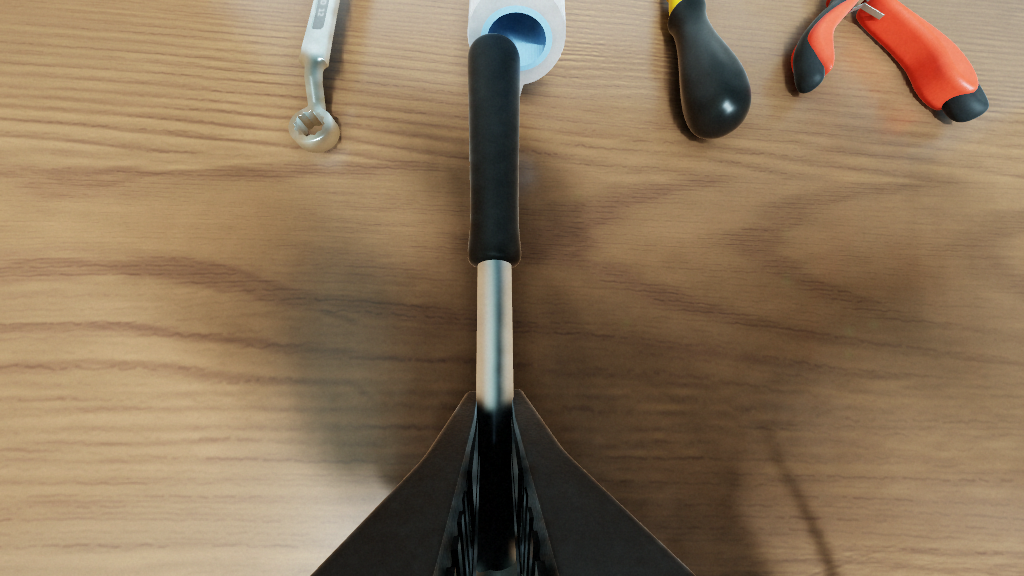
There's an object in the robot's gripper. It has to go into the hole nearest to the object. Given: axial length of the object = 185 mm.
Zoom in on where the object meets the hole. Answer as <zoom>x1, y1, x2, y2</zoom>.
<zoom>380, 0, 640, 260</zoom>
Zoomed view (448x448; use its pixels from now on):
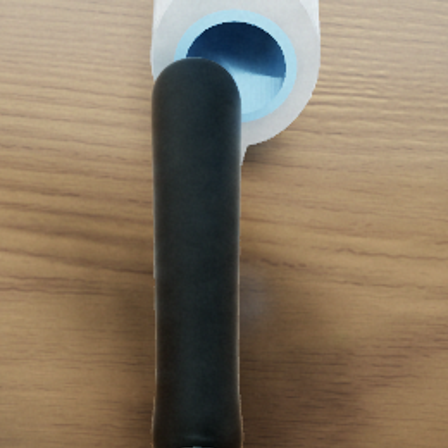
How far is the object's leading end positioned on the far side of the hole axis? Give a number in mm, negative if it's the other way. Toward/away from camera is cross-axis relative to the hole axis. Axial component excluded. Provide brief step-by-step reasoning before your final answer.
Leading end at [196, 87], hole at [235, 71]
Gap along the axis ≈ 0.5 mm
Pushed straight in, it lands at [196, 85]
Its miss has a component of 15.9 px further from the camera
Scale that way ≈ 4.83 px/mm
Offset = 15.9 / 4.83 = 3.3 mm
So: 3.3
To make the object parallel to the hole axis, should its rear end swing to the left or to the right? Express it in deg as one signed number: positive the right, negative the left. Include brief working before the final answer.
Leading end at [196, 87]
50 mm back along its center line: [196, 289]
If it were straight, that would be at [190, 287]
The difference has a component of 5.4 px to the right
At about 5.18 px/mm, that's 5.4 / 5.18 = 1.0 mm
Its rear end leans asin(1.0 / 50) = 1° that way, so its leading end points to the left
So: -1
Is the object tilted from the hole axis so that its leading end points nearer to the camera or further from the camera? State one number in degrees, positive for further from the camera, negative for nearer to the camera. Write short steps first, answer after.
If it were straight, the object would be seen about 37° from end-on
It's seen about 38° from end-on
Its rear end leans 38 - 37 = 1° further from the camera, so its leading end points nearer to the camera
So: -1
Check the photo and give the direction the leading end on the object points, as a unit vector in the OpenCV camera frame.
[-0.01, -0.97, 0.24]
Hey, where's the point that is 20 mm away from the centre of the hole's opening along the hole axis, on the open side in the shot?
[234, 147]
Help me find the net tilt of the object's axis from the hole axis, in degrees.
1 deg
